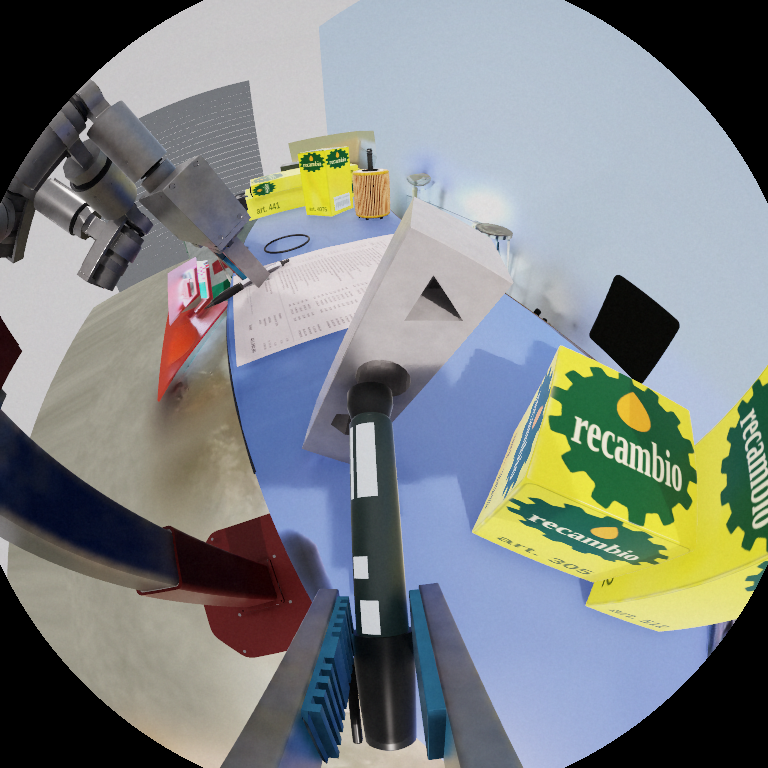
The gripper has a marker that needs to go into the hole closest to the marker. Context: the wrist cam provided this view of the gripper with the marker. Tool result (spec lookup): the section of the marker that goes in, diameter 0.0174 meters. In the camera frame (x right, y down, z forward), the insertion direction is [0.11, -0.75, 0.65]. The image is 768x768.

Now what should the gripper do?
Swing the marker's rear end 11 degrees left and 5 degrees to the near side, pivoting on its leading end. Move the marker 4.4 mm right and 6.1 mm to the near side. Then push it straight in.
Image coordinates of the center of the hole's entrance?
[382, 379]
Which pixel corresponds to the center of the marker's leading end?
[369, 390]
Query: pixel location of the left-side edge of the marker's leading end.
[348, 390]
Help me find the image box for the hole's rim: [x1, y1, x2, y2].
[355, 360, 410, 397]
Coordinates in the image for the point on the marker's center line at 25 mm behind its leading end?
[372, 449]
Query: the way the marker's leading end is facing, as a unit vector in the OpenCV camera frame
[-0.06, -0.82, 0.56]
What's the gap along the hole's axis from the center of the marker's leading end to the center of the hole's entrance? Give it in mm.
1.3 mm
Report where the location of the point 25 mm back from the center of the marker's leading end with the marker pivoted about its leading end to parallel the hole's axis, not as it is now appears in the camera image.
[359, 445]
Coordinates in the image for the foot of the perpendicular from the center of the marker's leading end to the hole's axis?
[382, 382]
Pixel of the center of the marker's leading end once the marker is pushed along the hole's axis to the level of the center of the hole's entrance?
[369, 387]
